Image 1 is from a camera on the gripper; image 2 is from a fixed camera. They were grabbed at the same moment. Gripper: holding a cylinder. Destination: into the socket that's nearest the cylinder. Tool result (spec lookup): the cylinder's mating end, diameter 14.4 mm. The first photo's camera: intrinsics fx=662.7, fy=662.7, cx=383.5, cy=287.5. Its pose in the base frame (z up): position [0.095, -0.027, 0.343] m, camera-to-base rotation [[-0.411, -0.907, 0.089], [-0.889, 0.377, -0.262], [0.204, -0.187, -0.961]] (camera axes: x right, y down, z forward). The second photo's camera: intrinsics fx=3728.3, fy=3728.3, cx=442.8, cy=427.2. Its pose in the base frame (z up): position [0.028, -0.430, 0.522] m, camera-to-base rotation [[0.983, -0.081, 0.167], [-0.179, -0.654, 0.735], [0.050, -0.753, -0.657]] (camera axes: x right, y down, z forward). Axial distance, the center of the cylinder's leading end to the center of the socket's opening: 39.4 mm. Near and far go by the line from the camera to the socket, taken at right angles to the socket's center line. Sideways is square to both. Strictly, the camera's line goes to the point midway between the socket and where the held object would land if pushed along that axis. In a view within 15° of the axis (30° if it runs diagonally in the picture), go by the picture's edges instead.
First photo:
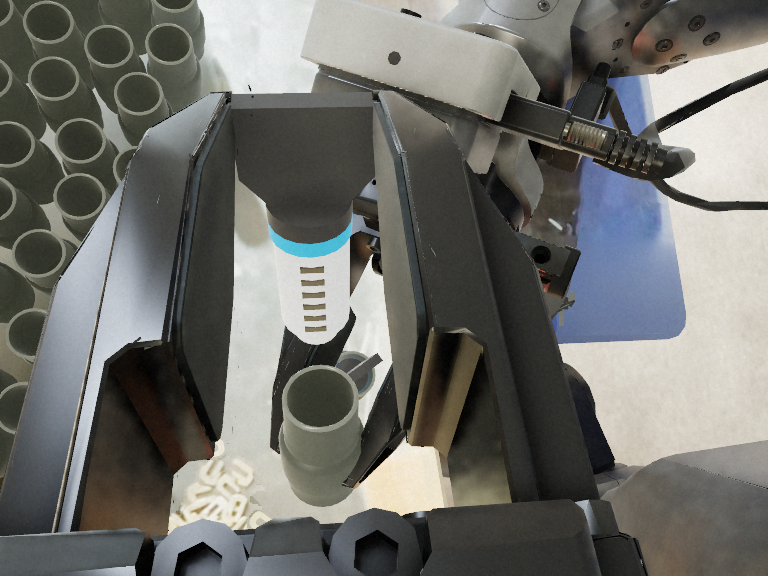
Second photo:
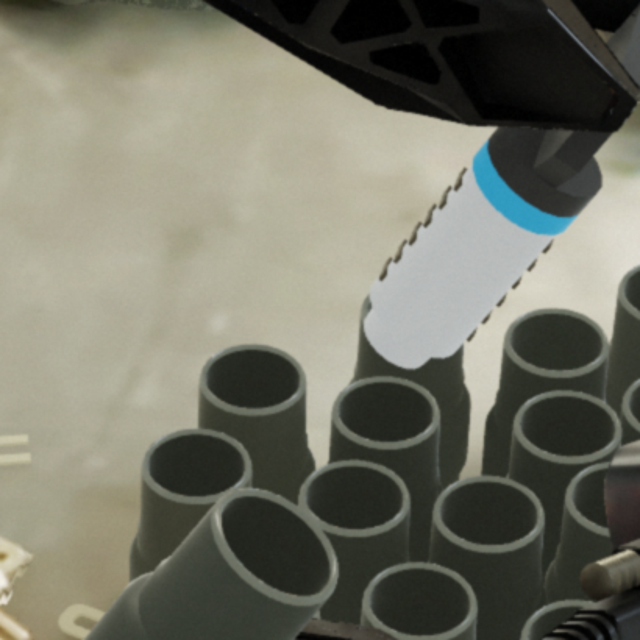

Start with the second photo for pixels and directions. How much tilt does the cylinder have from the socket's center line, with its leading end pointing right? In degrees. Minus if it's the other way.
-1
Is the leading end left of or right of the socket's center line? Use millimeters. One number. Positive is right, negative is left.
-5.6
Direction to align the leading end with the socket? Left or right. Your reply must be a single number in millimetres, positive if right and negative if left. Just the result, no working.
5.6
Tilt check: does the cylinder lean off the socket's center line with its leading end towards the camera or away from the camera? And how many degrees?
0 degrees
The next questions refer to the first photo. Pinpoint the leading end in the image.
(316, 326)
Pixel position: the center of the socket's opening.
(320, 395)
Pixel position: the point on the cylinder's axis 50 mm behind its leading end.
(305, 142)
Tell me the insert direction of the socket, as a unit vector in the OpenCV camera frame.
[-0.05, 0.64, 0.77]
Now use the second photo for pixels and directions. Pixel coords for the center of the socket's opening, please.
(278, 543)
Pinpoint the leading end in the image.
(394, 340)
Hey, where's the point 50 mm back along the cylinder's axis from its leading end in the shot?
(607, 89)
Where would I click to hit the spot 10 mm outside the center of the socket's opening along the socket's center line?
(315, 499)
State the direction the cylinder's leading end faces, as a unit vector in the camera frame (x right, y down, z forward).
[-0.55, 0.63, 0.54]
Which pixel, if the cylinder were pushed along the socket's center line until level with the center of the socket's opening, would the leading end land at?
(244, 521)
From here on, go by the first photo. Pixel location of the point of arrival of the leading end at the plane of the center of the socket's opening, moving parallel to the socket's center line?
(321, 414)
